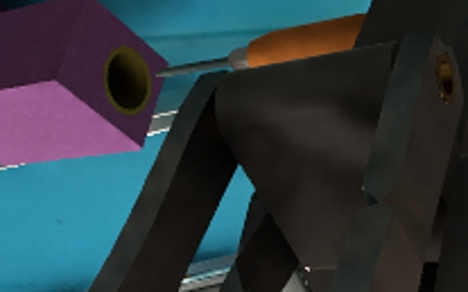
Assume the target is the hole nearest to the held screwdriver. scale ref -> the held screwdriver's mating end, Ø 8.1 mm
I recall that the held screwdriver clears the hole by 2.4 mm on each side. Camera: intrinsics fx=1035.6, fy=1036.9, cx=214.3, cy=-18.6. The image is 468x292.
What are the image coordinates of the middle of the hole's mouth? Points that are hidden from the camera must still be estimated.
(127, 80)
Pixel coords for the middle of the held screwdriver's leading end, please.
(155, 74)
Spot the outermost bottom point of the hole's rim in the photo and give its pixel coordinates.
(132, 109)
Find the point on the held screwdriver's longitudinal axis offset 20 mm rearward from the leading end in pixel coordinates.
(233, 60)
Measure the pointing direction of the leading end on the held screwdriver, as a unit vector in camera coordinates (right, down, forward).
[-0.83, 0.19, 0.53]
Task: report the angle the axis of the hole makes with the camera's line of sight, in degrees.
48
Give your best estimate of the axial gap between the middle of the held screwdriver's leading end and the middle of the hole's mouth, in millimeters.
8
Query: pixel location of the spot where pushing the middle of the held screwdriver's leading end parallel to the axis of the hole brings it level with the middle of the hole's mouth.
(127, 79)
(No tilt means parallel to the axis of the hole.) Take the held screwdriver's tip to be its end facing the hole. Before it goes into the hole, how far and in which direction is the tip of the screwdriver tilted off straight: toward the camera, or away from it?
5° toward the camera
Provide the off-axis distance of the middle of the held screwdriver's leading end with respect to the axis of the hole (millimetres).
0
